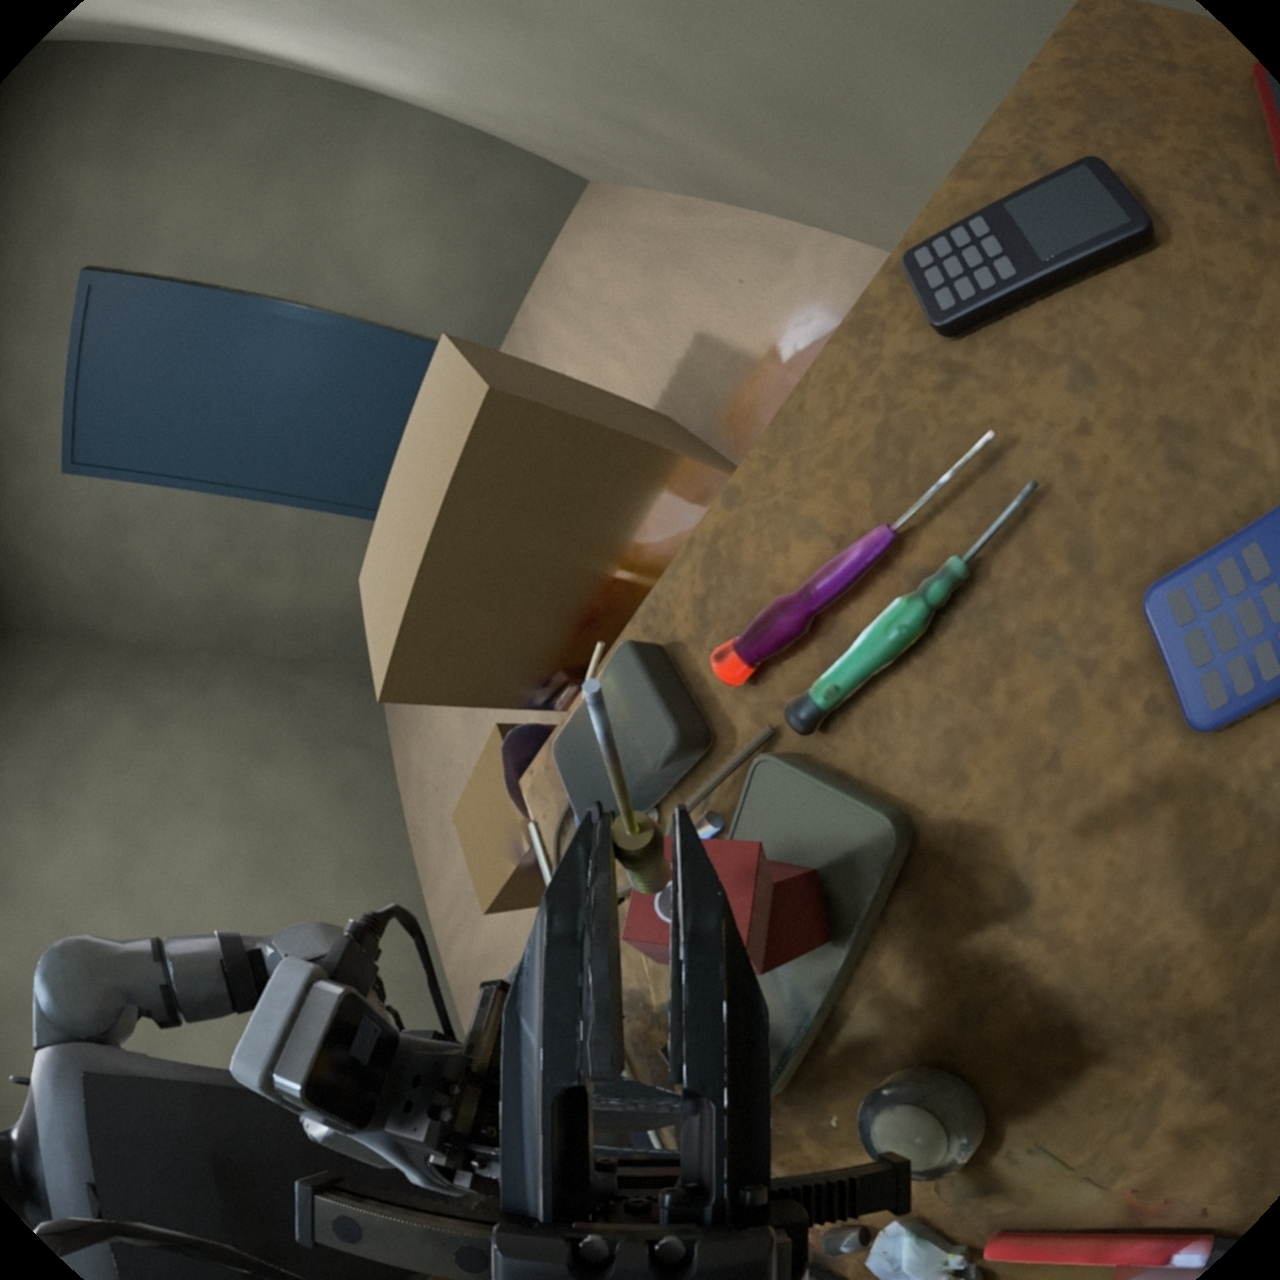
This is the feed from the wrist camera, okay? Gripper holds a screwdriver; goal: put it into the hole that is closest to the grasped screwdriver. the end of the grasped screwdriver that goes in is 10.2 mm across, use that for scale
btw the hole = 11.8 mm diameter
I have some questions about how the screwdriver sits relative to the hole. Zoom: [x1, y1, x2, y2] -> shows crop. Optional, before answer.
[580, 810, 740, 970]
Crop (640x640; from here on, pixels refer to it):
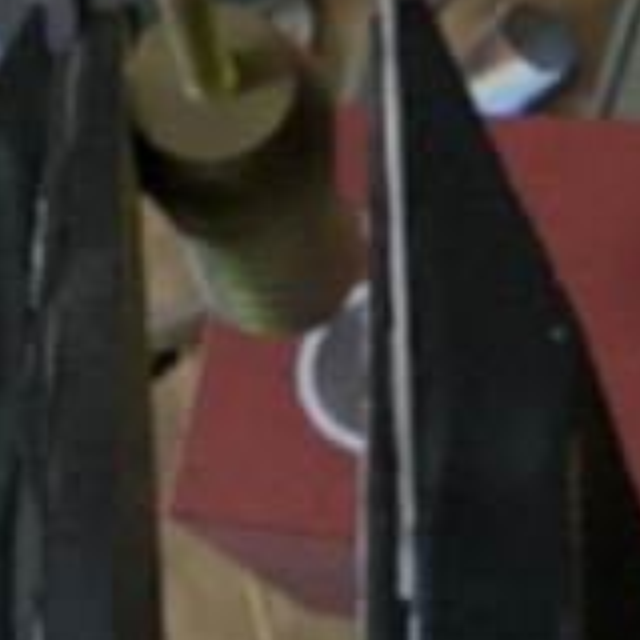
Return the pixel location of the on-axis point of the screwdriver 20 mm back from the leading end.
[254, 195]
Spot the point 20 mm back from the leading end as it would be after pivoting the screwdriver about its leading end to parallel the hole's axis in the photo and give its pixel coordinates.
[193, 169]
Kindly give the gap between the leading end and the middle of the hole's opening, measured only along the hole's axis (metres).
0.031
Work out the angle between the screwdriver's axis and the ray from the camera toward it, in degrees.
15
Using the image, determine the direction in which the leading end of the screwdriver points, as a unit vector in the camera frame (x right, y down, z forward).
[0.11, 0.60, 0.79]
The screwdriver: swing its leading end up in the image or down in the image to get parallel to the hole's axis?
down
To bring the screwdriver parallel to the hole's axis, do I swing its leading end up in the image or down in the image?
down
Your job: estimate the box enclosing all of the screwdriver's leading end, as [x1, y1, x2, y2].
[220, 215, 355, 343]
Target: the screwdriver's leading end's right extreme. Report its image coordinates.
[356, 274]
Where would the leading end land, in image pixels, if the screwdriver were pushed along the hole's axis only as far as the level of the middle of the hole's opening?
[398, 404]
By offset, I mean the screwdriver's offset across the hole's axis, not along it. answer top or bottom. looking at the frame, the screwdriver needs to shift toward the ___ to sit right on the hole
top
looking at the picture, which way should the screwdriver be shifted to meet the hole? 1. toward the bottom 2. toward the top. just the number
2
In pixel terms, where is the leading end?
[287, 278]
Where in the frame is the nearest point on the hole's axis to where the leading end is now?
[276, 234]
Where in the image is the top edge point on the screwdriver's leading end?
[286, 214]
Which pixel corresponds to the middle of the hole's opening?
[387, 366]
